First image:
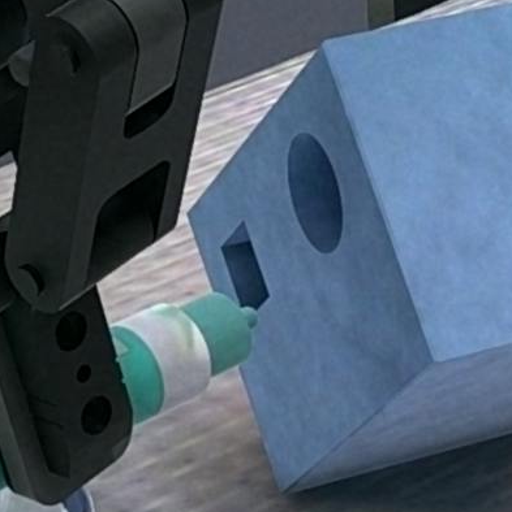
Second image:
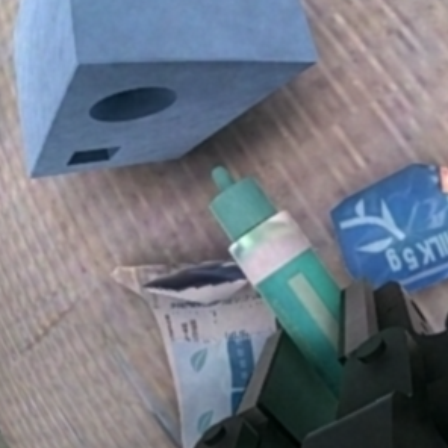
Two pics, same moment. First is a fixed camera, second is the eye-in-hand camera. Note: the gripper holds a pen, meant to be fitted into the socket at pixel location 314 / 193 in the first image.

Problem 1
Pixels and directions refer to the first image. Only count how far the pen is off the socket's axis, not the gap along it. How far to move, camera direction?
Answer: 4.1 mm away from the camera.

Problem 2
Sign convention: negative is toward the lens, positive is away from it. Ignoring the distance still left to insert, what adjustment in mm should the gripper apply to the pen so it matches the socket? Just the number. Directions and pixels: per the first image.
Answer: 4.1

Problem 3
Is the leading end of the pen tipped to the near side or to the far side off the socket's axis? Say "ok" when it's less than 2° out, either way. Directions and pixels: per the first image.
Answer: far side

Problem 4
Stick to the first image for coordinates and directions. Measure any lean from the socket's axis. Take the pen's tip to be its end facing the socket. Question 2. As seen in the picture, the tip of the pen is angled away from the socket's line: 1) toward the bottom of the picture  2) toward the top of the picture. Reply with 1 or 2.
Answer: 2

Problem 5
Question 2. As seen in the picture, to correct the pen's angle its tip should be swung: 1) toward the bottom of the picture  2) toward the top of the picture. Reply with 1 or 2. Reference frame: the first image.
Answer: 1

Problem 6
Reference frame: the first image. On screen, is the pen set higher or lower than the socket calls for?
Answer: lower

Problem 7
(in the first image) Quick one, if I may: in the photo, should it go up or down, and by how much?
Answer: Up, 18.4 mm

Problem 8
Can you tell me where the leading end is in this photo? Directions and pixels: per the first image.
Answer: x=255, y=314

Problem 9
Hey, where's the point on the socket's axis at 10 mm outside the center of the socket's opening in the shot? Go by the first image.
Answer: x=263, y=204

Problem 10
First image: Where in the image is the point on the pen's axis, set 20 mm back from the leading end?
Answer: x=172, y=353

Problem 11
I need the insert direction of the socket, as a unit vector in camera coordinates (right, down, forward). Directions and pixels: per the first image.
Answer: [0.88, -0.22, 0.41]

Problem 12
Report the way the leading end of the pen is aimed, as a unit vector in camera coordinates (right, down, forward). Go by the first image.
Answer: [0.67, -0.32, 0.67]

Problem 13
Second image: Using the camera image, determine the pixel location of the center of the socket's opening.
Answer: x=133, y=105

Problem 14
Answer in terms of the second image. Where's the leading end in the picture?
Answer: x=215, y=167

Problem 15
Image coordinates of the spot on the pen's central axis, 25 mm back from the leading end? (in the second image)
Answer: x=271, y=249

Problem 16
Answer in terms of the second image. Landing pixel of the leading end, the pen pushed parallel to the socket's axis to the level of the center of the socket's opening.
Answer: x=199, y=102

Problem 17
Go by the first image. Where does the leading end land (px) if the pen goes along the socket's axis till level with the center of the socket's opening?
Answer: x=347, y=292
